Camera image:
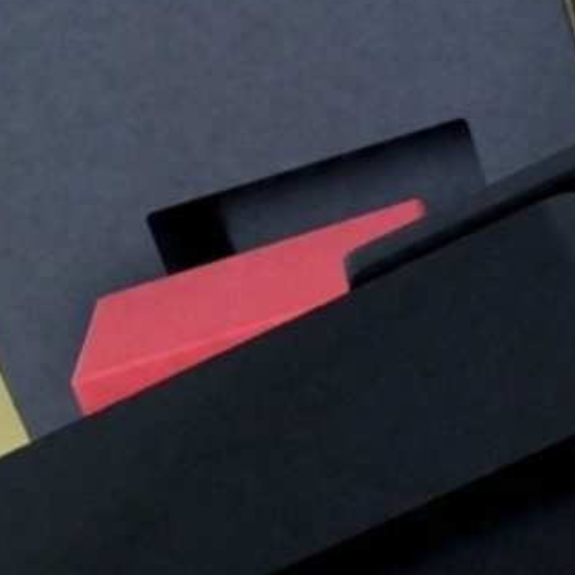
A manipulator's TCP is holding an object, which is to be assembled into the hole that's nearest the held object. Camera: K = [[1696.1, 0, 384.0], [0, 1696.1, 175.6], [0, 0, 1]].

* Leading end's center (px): (284, 322)
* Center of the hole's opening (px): (330, 241)
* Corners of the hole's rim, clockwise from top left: (143, 214), (465, 116), (513, 267), (201, 360)
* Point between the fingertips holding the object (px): (311, 419)
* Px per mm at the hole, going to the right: 10.3
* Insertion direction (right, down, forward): [-0.02, -0.34, 0.94]
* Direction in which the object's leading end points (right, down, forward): [-0.05, -0.28, 0.96]
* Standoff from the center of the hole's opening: 8.3 mm

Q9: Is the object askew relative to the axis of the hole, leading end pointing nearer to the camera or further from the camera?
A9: Further

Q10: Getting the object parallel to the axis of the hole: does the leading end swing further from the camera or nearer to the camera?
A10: Nearer

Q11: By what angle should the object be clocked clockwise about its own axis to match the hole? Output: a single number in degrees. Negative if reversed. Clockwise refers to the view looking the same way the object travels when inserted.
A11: 0

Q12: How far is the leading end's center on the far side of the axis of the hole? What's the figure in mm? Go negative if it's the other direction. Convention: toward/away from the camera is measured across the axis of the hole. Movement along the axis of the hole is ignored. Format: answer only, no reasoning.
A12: 5.1

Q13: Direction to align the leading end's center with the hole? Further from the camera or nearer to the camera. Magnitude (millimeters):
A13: 5.1 mm nearer
